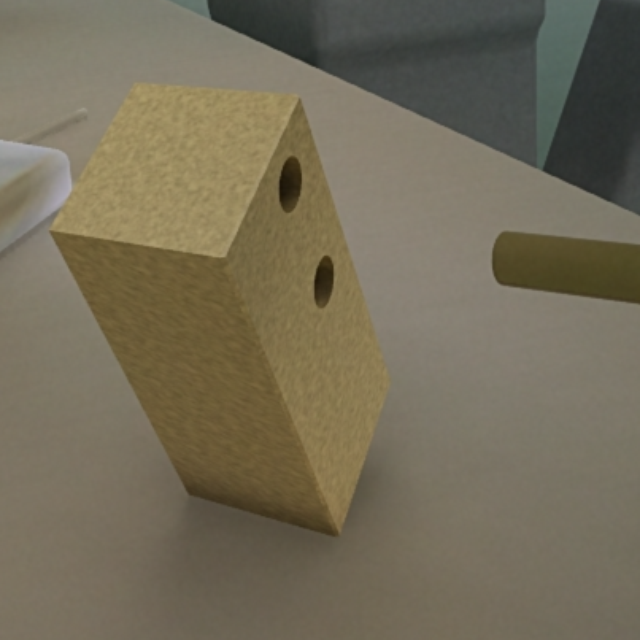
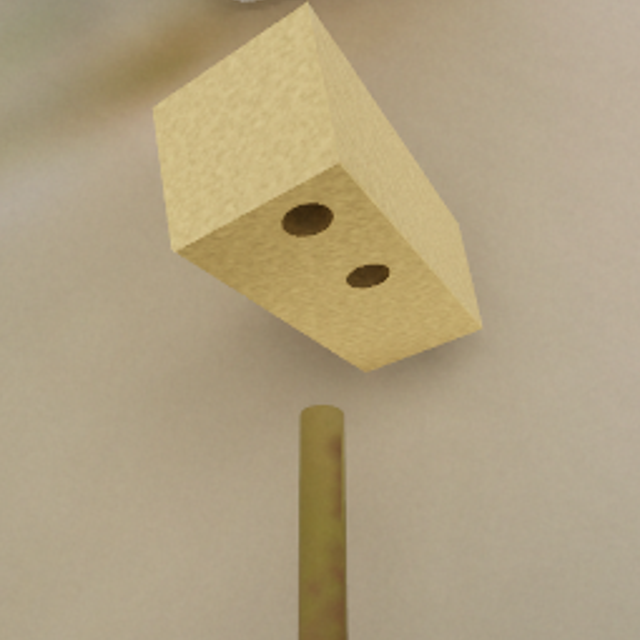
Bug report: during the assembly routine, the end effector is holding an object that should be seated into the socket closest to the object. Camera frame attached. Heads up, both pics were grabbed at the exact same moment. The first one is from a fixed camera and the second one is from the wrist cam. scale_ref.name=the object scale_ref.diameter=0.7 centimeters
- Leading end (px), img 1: (502, 257)
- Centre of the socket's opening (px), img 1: (290, 184)
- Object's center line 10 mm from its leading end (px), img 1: (583, 267)
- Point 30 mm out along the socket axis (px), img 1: (510, 210)
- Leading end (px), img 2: (322, 413)
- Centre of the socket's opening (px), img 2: (307, 220)
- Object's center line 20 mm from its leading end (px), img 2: (322, 539)
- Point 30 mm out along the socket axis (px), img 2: (340, 399)
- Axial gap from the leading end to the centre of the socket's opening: 29.7 mm
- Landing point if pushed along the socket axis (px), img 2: (291, 244)
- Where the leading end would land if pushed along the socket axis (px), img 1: (284, 227)
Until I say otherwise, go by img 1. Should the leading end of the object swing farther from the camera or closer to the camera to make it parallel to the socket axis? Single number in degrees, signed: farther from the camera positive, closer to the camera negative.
-10.6
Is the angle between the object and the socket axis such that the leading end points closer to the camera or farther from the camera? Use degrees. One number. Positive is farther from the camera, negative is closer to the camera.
10.6
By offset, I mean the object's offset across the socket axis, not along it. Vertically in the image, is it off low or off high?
Low
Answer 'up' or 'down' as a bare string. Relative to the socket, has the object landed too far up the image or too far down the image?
down
